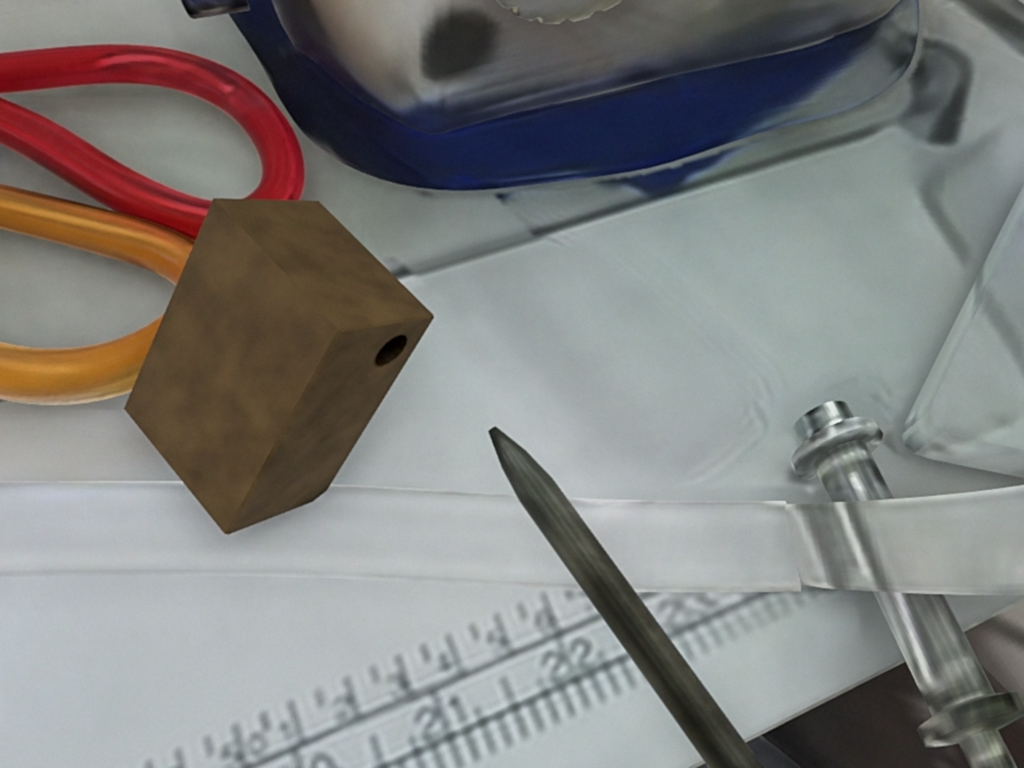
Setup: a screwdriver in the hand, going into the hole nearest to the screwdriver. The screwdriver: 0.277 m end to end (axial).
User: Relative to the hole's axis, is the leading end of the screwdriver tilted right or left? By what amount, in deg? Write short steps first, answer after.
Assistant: Leading end at [491, 428]
50 mm back along its center line: [683, 703]
If it were straight, that would be at [728, 669]
The difference has a component of 55.9 px left
At about 6.96 px/mm, that's 55.9 / 6.96 = 8.0 mm
Its rear end leans asin(8.0 / 50) = 9° that way, so its leading end points right
So: right, 9°
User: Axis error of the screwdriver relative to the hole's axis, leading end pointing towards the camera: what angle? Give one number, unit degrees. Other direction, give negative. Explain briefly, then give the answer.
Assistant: If it were straight, the screwdriver would be seen about 74° from end-on
It's seen about 78° from end-on
Its rear end leans 78 - 74 = 4° farther from the camera, so its leading end points closer to the camera
So: 4
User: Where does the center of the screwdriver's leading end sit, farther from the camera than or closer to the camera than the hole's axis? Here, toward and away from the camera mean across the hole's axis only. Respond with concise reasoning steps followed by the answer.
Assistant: Leading end at [491, 428], hole at [391, 350]
Gap along the axis ≈ 24.1 mm
Pushed straight in, it lands at [395, 329]
Its miss has a component of 12.2 px closer to the camera
Scale that way ≈ 2.48 px/mm
Offset = 12.2 / 2.48 = 4.9 mm
So: closer
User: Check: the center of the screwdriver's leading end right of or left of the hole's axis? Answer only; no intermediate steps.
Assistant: right
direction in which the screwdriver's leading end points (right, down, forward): [-0.57, -0.79, 0.23]
